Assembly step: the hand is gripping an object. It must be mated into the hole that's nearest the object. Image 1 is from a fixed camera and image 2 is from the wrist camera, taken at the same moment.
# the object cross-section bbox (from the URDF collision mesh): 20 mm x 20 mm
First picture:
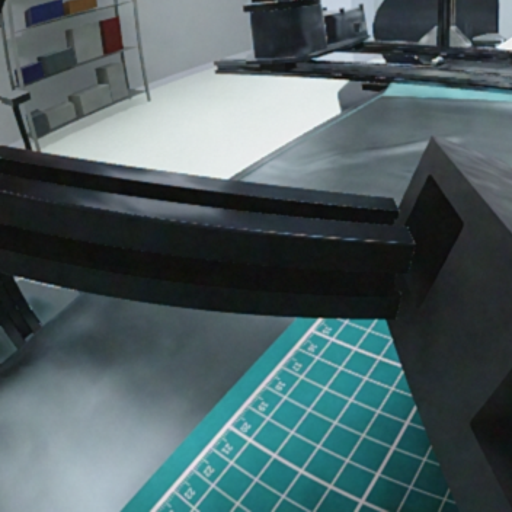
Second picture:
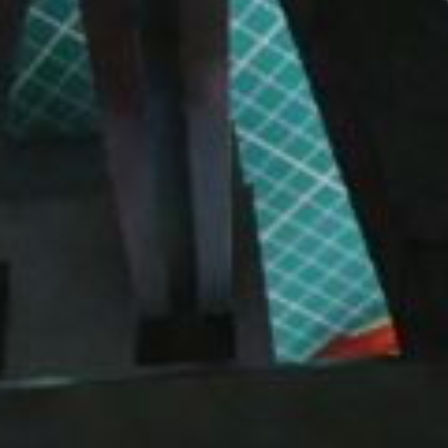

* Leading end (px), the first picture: (393, 257)
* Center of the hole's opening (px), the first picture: (423, 239)
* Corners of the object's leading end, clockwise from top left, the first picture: (392, 196), (415, 244), (395, 321), (376, 266)
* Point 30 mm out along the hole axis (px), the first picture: (287, 206)
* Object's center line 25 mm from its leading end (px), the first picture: (278, 249)
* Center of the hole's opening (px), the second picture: (182, 303)
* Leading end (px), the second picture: (181, 266)
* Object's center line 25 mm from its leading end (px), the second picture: (175, 211)
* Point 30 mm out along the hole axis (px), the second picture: (176, 270)
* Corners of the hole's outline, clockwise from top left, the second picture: (130, 252), (226, 244), (238, 359), (134, 367)
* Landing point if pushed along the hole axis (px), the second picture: (181, 270)
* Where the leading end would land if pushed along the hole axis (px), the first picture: (411, 260)
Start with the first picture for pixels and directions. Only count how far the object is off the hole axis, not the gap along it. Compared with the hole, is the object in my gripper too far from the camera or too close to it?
It's too far from the camera.
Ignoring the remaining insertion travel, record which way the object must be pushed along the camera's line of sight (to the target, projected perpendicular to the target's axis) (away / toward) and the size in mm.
Toward, 3.7 mm
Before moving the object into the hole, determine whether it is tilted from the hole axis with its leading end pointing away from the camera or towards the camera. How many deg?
6 degrees towards
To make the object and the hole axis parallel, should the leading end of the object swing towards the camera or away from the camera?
Away
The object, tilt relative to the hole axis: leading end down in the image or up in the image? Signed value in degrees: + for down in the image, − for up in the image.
-8
